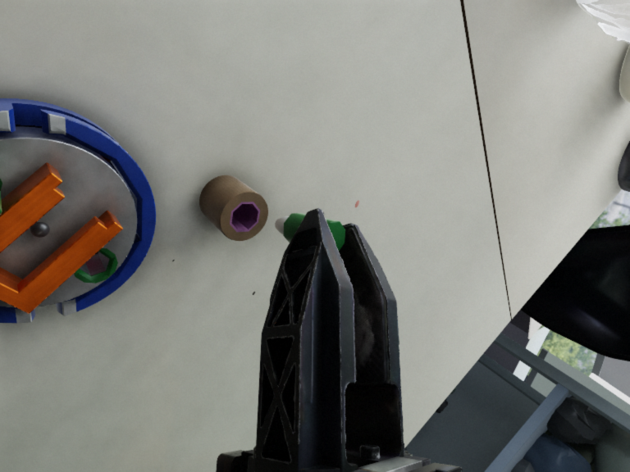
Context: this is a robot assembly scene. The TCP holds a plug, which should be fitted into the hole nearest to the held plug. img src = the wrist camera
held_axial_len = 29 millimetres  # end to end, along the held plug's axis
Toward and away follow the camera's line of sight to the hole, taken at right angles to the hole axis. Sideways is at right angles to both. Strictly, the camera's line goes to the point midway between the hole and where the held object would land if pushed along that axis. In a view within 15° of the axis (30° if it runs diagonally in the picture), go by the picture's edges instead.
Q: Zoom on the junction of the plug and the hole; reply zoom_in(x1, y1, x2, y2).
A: zoom_in(220, 140, 370, 290)
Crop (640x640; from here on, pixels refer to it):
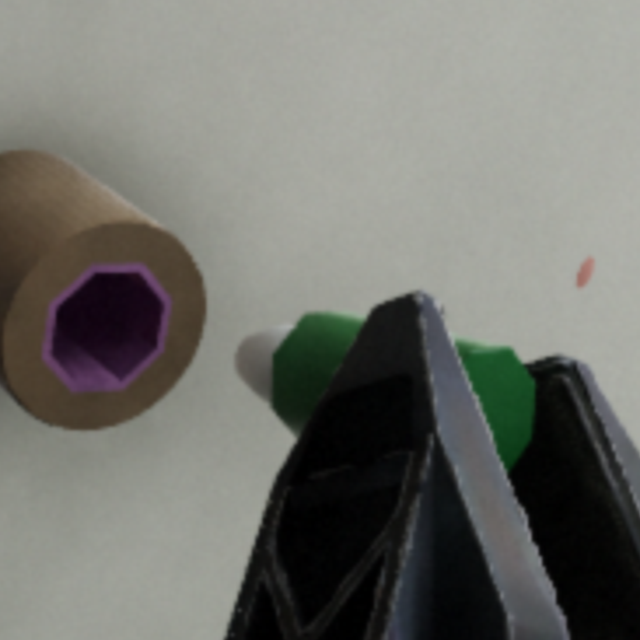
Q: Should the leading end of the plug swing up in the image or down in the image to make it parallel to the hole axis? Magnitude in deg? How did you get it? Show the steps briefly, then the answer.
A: Leading end at (254, 357)
20 mm back along its center line: (408, 397)
If it were straight, that would be at (383, 455)
The difference has a component of 60.3 px up in the image
At about 12.34 px/mm, that's 60.3 / 12.34 = 4.9 mm
Its tail end leans asin(4.9 / 20) = 14° that way, so its leading end points down in the image
So: 14° up
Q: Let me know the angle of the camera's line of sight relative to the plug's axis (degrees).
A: 40
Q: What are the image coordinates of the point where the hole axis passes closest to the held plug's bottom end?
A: (216, 417)
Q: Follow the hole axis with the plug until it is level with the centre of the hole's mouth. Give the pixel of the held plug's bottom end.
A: (142, 273)
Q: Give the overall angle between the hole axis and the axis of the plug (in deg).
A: 15
